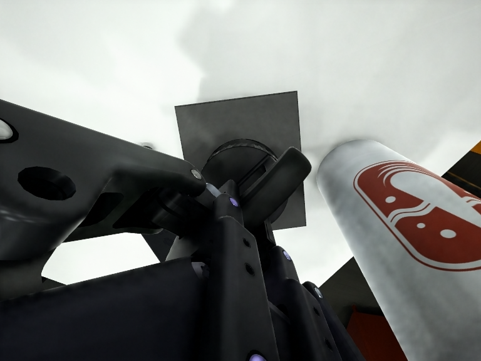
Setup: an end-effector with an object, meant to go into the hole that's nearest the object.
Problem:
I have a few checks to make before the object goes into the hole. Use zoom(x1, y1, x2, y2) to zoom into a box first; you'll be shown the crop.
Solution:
zoom(170, 100, 310, 240)
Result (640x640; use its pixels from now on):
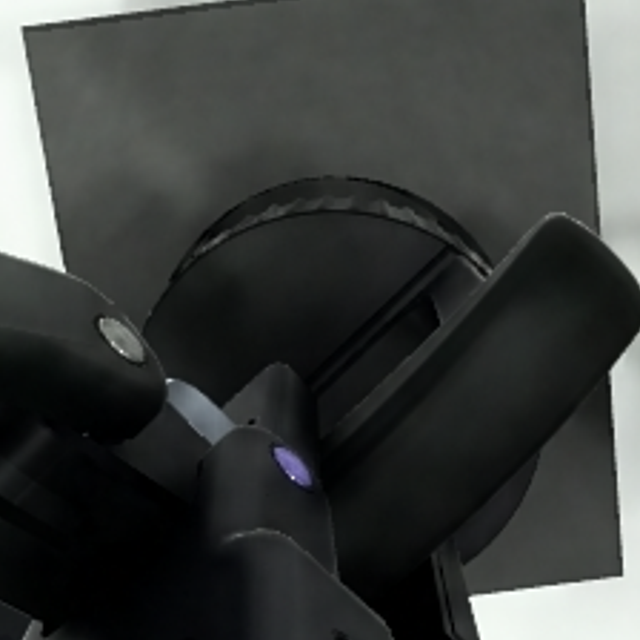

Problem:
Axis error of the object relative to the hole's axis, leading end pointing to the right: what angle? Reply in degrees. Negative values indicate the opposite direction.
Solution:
5

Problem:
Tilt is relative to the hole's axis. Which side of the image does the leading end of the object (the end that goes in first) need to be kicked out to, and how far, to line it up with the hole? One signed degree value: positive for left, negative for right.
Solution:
5°

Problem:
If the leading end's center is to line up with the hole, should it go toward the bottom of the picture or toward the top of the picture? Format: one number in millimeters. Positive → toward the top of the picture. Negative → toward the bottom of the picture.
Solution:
0.8

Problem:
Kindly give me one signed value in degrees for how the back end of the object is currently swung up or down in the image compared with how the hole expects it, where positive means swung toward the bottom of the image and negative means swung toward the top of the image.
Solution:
+7°

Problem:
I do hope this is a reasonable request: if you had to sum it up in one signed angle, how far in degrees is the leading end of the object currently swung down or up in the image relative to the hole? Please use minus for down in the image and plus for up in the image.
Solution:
+7°

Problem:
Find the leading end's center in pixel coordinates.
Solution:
(337, 379)

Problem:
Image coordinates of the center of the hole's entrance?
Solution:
(335, 364)

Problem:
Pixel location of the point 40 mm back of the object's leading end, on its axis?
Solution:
(329, 466)

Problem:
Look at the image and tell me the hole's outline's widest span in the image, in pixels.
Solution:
368 px

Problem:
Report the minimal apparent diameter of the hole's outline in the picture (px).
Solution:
360 px

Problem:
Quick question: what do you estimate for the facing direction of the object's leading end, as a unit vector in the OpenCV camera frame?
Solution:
[0.05, -0.30, 0.95]

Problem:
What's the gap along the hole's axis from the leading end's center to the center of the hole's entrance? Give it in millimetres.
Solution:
Unclear from nearly end-on: probably 7 to 26 mm. A side view would help.

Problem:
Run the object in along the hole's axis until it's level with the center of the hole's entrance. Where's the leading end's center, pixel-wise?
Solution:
(335, 368)

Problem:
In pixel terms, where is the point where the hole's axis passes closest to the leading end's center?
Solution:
(338, 375)
